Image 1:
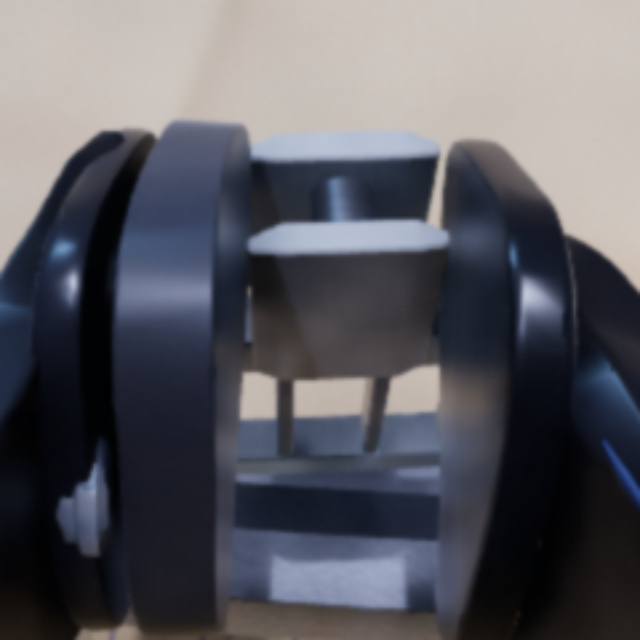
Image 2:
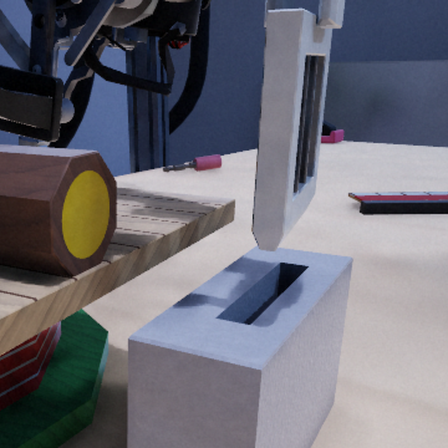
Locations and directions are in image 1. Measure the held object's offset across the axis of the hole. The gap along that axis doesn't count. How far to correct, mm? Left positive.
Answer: -2.0 mm
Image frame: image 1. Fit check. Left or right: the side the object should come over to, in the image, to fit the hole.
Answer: Right
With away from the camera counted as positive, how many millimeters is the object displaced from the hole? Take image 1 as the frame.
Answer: 2.2 mm
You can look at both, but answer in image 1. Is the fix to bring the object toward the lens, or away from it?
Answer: Toward the lens, 2.2 mm.
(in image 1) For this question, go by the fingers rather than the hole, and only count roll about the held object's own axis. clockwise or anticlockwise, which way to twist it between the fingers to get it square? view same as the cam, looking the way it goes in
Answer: clockwise
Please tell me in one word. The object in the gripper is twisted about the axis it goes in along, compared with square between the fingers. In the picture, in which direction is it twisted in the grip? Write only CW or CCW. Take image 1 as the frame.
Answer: CCW
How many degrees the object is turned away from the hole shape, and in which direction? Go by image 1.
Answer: 6° counterclockwise
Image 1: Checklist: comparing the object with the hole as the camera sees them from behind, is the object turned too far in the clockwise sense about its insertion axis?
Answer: No
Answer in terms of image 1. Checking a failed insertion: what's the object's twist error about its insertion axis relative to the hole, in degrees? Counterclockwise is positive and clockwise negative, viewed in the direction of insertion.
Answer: 6°
